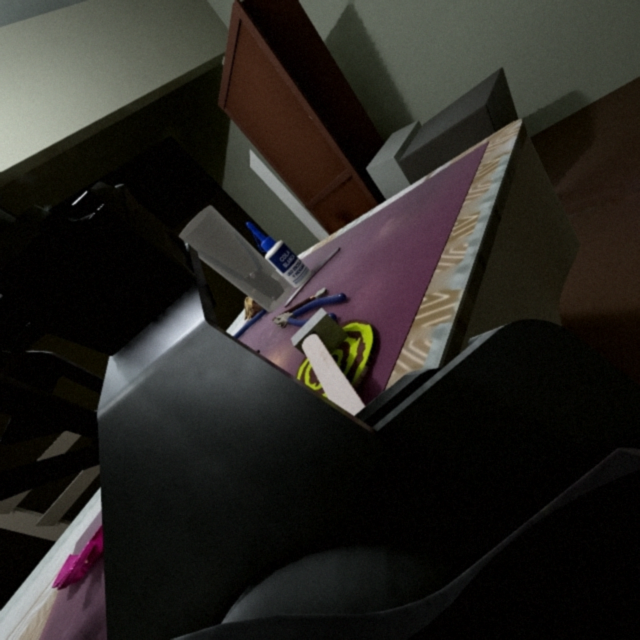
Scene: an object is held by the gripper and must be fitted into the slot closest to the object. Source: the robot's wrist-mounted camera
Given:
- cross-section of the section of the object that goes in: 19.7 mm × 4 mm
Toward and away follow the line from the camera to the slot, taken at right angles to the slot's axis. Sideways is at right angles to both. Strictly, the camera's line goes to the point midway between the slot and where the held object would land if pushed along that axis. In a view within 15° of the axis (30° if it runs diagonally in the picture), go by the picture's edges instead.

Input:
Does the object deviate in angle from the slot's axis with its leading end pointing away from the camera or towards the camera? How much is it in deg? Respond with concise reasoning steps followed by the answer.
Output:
Leading end at (308, 338)
50 mm back along its center line: (324, 365)
If it were straight, that would be at (321, 360)
The difference has a component of 6.2 px away from the camera
At about 1.0 px/mm, that's 6.2 / 1.0 = 6.2 mm
Its back end leans asin(6.2 / 50) = 7° that way, so its leading end points towards the camera
Answer: 7° towards
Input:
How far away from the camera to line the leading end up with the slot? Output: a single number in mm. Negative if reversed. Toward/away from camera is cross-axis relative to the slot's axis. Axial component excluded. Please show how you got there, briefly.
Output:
Leading end at (308, 338), slot at (308, 339)
Gap along the axis ≈ 2.3 mm
Pushed straight in, it lands at (307, 337)
Its miss has a component of 2.0 px towards the camera
Scale that way ≈ 0.86 px/mm
Offset = 2.0 / 0.86 = 2.3 mm
Answer: +2.3
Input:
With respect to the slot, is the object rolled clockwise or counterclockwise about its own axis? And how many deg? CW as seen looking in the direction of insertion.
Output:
5° clockwise
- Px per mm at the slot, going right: 1.0
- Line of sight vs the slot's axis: 26°
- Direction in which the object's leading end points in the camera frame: [-0.32, -0.41, 0.86]
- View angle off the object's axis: 33°
